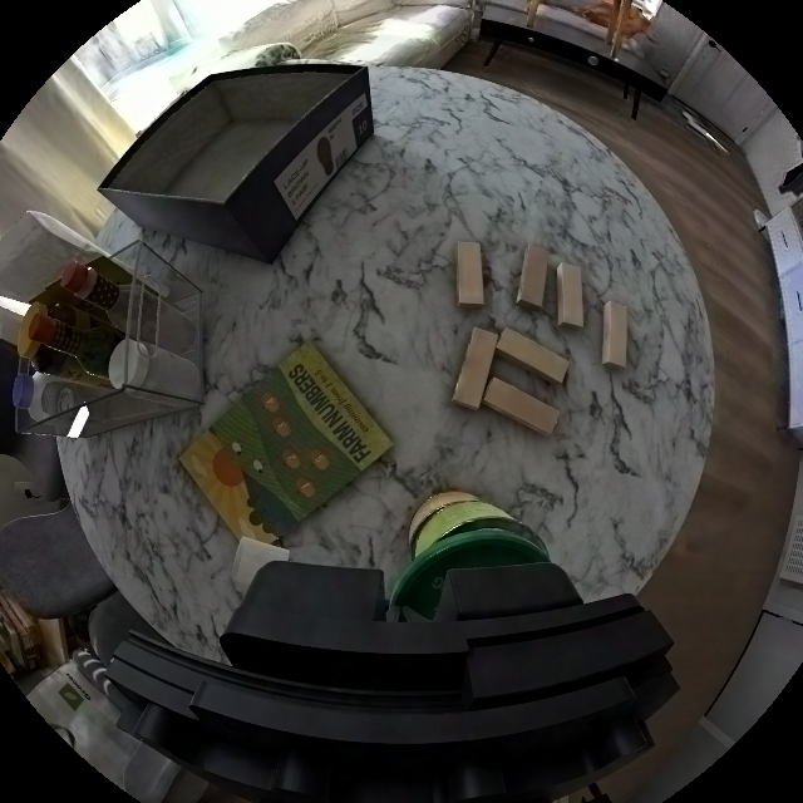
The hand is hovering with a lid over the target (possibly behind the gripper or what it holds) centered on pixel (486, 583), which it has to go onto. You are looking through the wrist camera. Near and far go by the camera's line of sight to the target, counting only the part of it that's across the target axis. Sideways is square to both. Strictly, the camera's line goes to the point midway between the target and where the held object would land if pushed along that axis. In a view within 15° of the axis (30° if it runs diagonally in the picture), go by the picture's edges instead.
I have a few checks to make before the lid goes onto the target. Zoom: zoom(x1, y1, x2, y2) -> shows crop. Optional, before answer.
zoom(290, 440, 640, 790)
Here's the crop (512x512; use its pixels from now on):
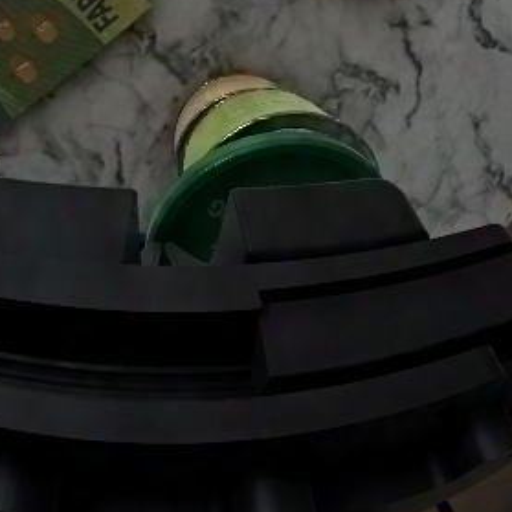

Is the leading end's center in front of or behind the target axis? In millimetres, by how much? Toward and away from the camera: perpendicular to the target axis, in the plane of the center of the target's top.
5 mm in front

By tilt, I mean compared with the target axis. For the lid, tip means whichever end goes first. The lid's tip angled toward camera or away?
toward
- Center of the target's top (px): (287, 208)
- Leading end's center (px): (273, 245)
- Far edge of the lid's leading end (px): (313, 322)
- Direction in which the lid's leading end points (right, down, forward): [0.00, 0.09, 1.00]
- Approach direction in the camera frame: [0.02, 0.14, 0.99]
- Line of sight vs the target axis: 27°
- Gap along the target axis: 32 mm
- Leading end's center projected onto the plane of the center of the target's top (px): (258, 210)
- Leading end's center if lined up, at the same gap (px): (307, 243)
